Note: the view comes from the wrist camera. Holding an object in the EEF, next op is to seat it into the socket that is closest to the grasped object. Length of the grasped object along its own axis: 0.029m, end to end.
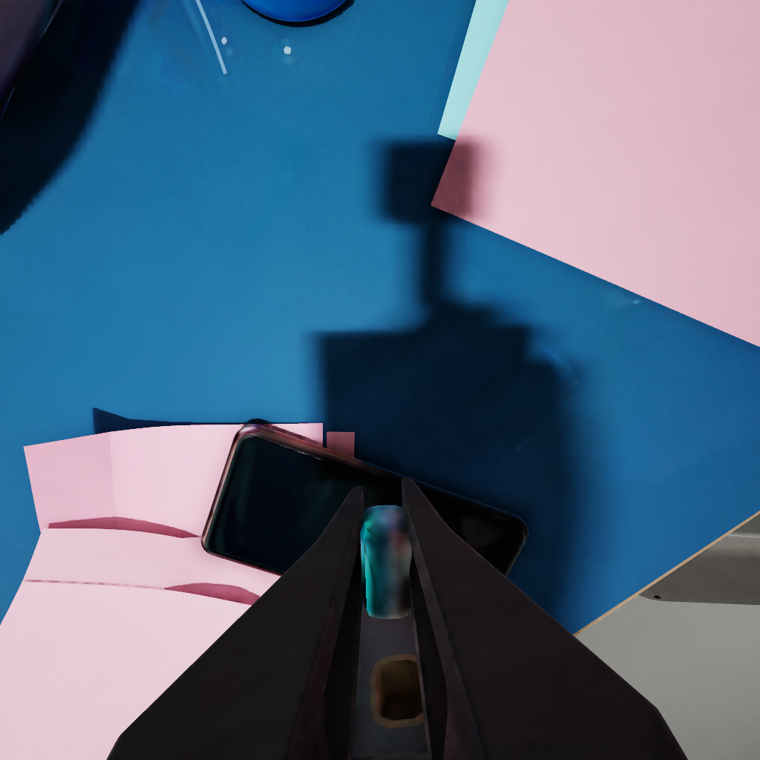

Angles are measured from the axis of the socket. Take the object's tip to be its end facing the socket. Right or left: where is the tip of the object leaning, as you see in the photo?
left

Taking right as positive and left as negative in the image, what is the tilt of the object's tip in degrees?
-6°

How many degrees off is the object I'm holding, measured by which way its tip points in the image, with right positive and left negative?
-6°

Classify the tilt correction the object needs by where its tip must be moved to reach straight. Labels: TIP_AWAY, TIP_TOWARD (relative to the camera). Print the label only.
TIP_AWAY

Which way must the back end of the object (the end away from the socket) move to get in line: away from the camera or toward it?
Toward it
